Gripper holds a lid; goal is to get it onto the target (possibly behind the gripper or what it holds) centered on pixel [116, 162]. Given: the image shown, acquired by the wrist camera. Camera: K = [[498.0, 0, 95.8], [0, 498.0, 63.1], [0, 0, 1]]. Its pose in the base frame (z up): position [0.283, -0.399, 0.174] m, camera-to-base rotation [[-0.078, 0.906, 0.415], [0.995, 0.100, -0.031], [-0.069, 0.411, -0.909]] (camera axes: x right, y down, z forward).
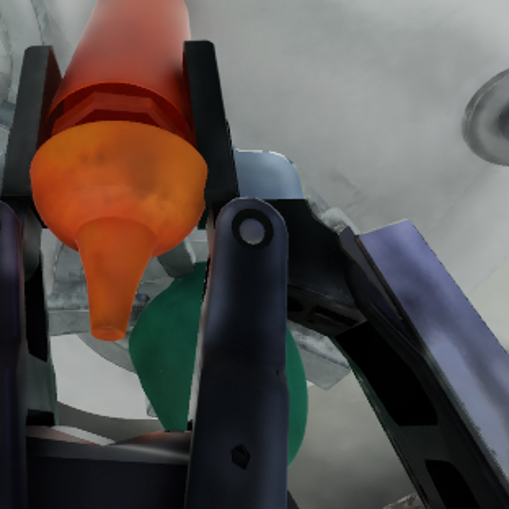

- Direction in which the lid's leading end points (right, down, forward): [0.05, -0.64, 0.77]
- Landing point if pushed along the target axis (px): (119, 163)
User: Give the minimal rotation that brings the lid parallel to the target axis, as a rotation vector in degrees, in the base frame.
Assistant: [2, -16, 0]
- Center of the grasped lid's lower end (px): (118, 180)
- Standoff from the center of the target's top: 0.005 m
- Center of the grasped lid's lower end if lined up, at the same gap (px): (115, 178)
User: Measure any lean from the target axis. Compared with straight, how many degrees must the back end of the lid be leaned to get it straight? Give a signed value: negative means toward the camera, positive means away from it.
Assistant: -15.7°
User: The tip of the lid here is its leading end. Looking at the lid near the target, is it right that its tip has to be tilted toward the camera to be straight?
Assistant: No
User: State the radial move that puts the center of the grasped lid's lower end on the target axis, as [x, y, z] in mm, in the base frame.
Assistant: [-0.2, -0.6, 0.0]
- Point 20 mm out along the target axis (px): (113, 231)
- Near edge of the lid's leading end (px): (122, 118)
